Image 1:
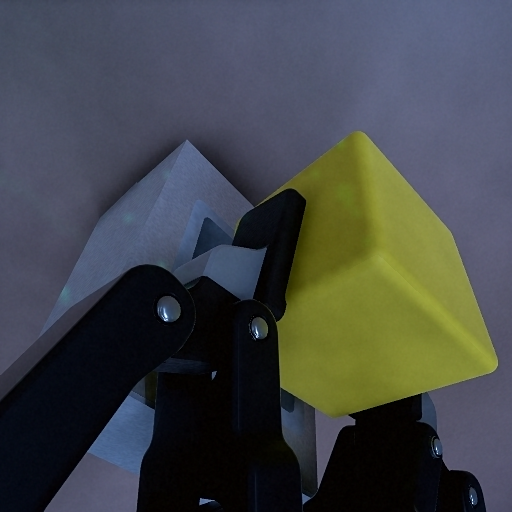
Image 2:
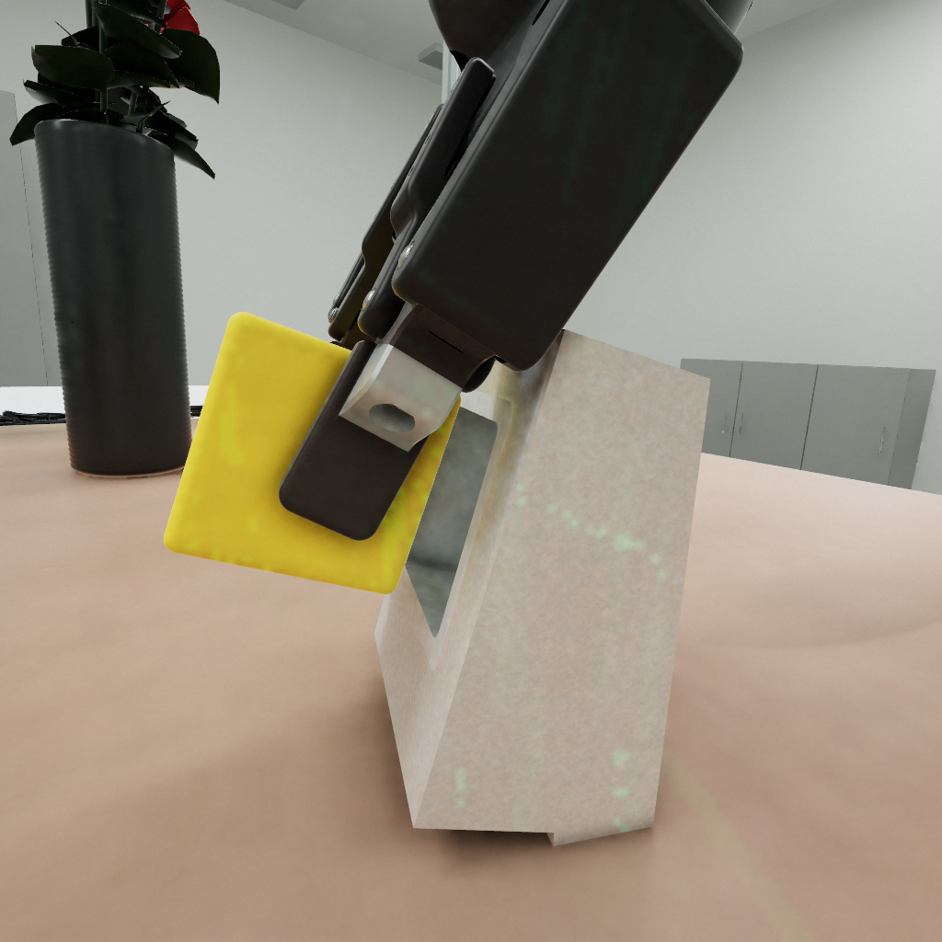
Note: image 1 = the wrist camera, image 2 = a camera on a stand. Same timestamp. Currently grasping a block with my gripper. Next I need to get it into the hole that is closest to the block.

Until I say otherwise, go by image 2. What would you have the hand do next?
Tilt the block's tail end 3° down in the image and 5° farther from the camera, pivoting on its leading end. Move the block 5.7 mm down in the image and 3.8 mm closer to the camera. Then guide it straight in.
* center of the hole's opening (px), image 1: (247, 309)
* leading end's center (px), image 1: (280, 315)
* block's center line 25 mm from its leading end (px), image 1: (344, 282)
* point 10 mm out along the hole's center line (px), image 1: (270, 296)
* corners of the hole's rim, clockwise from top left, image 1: (205, 214), (295, 296), (294, 416), (170, 329)
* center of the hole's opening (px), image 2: (442, 504)
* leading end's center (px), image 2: (406, 474)
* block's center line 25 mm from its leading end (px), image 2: (313, 448)
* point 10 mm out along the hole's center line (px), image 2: (406, 497)
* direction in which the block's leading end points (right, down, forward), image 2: [0.88, 0.27, 0.39]
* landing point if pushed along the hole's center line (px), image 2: (443, 483)
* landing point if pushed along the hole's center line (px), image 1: (255, 328)
